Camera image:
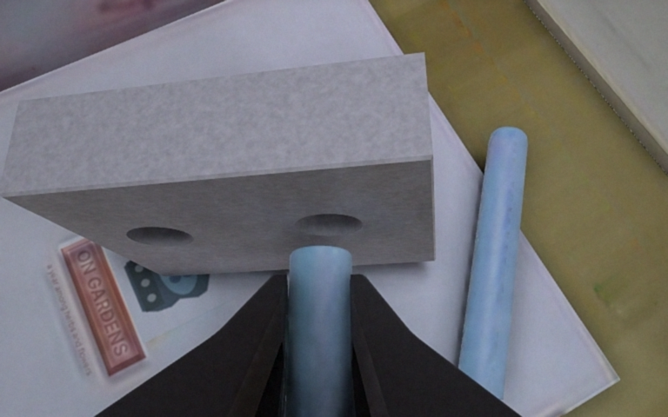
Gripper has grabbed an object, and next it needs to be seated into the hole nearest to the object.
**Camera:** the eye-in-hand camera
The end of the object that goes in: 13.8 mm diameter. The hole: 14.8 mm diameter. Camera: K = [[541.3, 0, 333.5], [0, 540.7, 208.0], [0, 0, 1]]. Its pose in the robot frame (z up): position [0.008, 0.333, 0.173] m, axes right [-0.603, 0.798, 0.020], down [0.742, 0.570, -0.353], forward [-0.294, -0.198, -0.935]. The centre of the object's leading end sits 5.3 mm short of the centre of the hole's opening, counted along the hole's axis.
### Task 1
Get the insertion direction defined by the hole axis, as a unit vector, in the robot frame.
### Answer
[-0.79, -0.61, 0.00]

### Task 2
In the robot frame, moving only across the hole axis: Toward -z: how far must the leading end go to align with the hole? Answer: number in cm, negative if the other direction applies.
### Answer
-0.42

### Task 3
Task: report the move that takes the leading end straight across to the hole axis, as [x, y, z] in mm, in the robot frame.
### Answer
[-1.1, 1.4, 4.2]

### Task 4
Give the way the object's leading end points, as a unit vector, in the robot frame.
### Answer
[-0.80, -0.60, -0.01]

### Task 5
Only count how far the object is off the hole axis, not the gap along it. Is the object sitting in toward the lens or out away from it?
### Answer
out

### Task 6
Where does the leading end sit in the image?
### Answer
[320, 254]

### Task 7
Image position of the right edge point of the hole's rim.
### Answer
[362, 225]

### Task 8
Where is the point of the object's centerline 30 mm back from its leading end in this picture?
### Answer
[320, 396]

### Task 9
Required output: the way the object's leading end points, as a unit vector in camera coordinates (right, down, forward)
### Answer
[0.00, -0.93, 0.36]

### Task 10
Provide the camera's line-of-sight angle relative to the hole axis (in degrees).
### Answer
71 deg

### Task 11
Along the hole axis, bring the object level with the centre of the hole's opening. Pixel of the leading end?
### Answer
[320, 231]
